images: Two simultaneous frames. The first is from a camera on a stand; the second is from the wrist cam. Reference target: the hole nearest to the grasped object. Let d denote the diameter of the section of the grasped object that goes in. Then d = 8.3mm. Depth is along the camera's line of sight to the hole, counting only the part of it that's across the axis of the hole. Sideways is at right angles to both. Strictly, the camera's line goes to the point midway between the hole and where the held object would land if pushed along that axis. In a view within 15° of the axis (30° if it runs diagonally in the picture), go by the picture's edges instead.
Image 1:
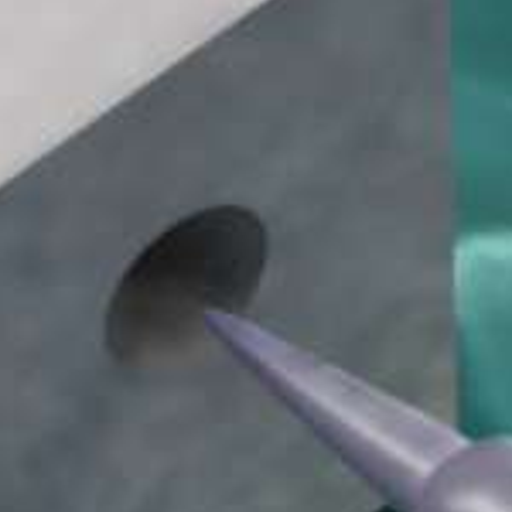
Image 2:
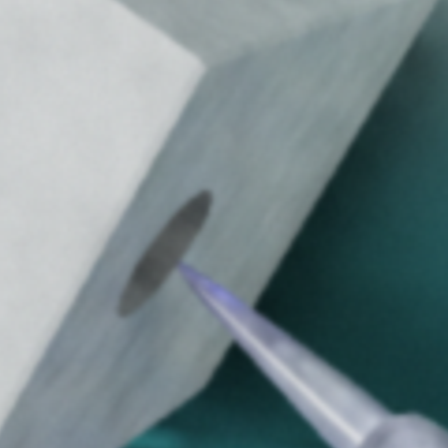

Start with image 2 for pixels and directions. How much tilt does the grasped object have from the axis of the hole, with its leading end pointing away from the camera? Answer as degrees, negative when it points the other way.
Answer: +14
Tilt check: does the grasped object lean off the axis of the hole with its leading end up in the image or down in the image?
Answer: Up
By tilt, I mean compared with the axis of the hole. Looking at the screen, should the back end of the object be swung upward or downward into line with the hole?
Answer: upward
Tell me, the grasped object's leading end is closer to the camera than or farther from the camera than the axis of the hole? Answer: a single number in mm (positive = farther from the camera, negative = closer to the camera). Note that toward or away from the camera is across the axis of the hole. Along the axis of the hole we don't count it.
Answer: +0.2
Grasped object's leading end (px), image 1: (200, 309)
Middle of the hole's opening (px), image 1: (187, 292)
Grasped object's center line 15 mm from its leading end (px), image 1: (370, 431)
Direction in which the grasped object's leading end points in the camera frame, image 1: [-0.46, -0.46, 0.76]
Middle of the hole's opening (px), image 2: (165, 253)
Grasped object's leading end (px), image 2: (179, 264)
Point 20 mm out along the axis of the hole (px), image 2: (380, 409)
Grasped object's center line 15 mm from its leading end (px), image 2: (317, 390)
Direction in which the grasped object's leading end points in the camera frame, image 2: [-0.70, -0.54, 0.47]
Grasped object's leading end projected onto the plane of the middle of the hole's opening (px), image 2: (165, 254)
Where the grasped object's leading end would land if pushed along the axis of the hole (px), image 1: (186, 295)
